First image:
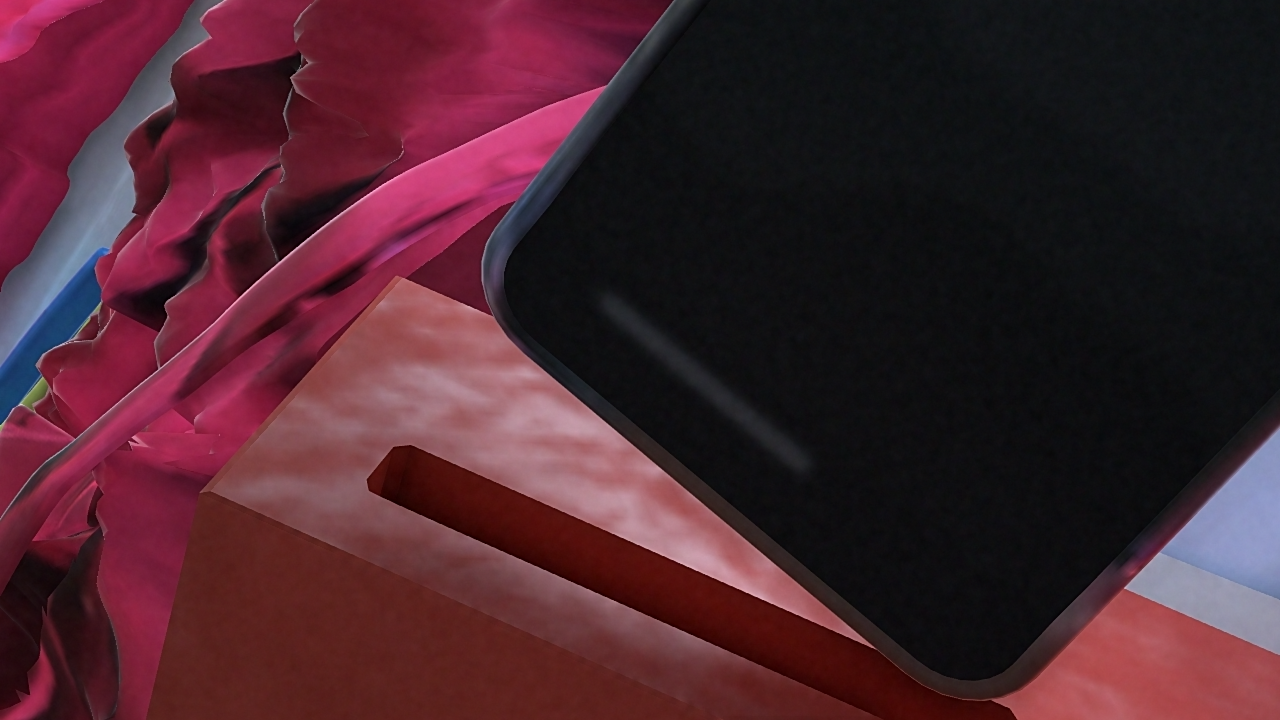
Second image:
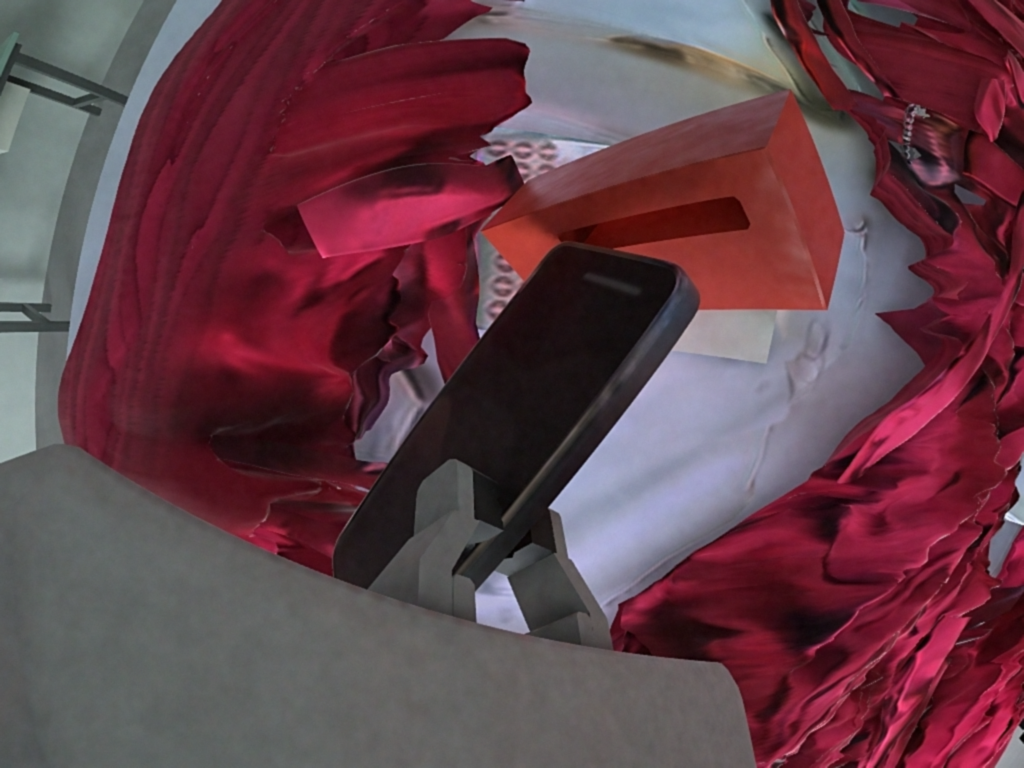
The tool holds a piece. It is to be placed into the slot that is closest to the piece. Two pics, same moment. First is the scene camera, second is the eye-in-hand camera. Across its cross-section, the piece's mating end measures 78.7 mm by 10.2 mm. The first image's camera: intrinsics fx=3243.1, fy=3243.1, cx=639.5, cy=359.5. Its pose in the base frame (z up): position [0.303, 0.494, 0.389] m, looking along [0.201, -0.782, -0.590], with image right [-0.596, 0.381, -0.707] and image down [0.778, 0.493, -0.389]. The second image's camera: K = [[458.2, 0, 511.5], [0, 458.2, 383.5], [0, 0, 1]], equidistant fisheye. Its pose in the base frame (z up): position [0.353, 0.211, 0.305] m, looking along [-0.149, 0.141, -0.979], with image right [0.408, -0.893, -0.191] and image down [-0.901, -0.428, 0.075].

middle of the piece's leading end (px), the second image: [621, 256]
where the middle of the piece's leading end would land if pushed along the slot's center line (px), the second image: [640, 229]
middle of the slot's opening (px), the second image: [639, 229]
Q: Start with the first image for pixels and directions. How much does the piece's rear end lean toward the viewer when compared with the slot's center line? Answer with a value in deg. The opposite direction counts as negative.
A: -7
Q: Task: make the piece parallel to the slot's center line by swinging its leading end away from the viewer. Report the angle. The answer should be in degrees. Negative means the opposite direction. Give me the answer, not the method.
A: 7
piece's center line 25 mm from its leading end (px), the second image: [575, 316]
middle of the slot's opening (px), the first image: [690, 600]
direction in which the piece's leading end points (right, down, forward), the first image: [-0.59, 0.69, 0.42]
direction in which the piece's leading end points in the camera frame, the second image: [0.60, -0.79, -0.07]
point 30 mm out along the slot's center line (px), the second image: [598, 289]
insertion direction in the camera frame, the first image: [-0.26, 0.80, 0.54]
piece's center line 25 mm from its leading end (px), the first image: [857, 351]
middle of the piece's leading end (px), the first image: [721, 504]
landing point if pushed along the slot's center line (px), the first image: [688, 600]
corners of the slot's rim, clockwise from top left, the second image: [554, 234], [736, 194], [752, 228], [571, 256]
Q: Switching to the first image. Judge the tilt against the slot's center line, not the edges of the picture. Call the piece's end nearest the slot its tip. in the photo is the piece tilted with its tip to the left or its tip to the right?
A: left
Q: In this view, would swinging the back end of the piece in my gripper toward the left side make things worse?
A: No
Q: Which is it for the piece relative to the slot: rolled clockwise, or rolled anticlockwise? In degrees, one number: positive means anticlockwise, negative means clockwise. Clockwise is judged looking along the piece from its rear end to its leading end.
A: 0
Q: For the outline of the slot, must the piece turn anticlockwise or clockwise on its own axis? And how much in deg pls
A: 0°
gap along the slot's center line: 14.4 mm
